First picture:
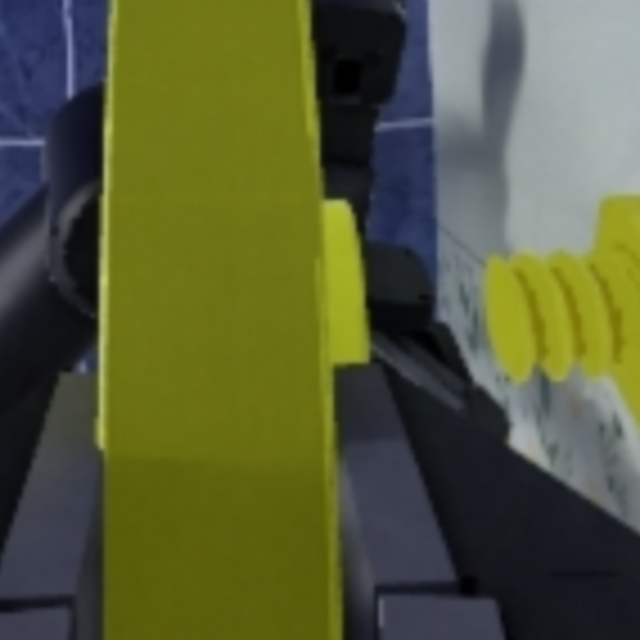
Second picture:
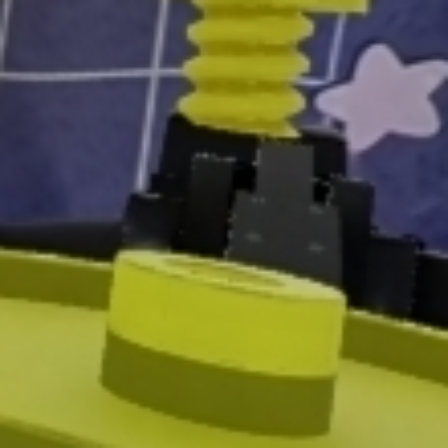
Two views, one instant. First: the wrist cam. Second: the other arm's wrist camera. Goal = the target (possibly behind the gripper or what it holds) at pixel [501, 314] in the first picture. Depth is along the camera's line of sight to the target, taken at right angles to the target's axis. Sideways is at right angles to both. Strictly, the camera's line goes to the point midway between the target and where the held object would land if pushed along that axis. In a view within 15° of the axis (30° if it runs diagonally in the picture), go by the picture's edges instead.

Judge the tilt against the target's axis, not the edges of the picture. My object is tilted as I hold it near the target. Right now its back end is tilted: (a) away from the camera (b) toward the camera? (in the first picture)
a
